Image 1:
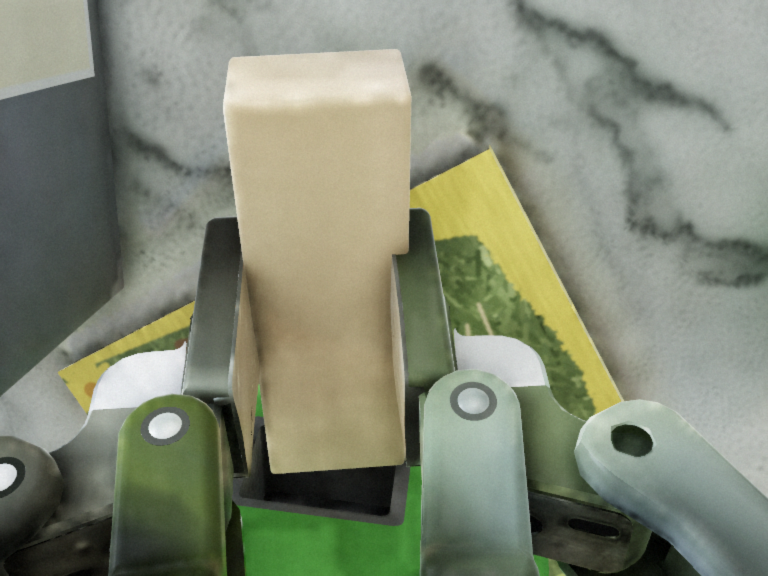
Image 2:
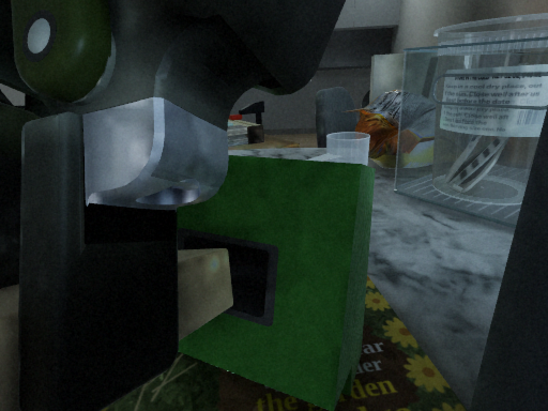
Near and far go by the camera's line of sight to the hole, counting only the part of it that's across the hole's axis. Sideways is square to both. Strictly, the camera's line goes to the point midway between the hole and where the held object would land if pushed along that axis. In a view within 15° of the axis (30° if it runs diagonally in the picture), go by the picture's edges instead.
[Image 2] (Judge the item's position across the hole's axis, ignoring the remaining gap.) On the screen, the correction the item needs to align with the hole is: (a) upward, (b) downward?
(b) downward
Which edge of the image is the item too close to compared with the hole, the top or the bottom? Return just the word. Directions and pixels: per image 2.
top
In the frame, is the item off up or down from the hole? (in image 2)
up
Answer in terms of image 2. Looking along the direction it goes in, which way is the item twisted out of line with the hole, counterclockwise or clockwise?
It's twisted 11.6° counterclockwise out of line.
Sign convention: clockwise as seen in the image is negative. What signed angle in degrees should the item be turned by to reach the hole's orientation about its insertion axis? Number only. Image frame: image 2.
-11.6
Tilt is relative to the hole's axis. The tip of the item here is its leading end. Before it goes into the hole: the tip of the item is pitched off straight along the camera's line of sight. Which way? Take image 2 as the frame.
Away from the lens
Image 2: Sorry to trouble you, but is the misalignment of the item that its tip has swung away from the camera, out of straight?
Yes
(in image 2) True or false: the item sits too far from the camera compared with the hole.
True
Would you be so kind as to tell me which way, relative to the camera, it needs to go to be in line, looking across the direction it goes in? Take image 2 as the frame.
Toward the camera
